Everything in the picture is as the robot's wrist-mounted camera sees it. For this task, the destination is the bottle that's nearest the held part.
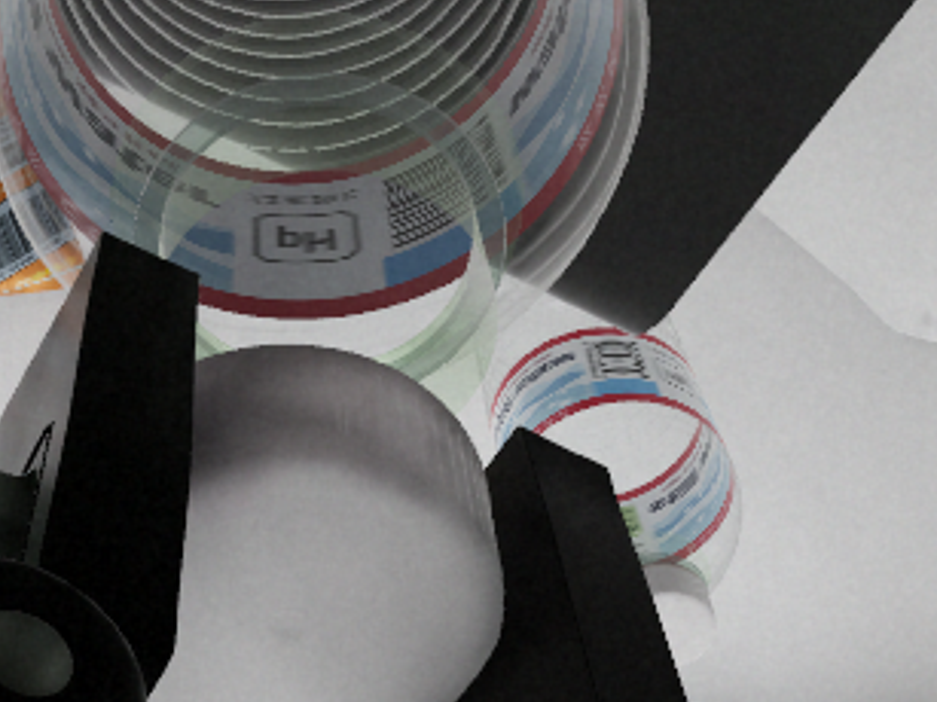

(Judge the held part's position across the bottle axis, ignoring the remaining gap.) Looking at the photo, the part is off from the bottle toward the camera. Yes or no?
No
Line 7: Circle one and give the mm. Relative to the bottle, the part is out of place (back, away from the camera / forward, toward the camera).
Back, away from the camera, 9.3 mm
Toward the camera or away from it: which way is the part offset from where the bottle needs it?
Away
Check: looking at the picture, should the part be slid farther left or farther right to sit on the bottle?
Farther right
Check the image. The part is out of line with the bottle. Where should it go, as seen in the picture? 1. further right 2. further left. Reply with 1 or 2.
1
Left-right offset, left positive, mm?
2.8 mm
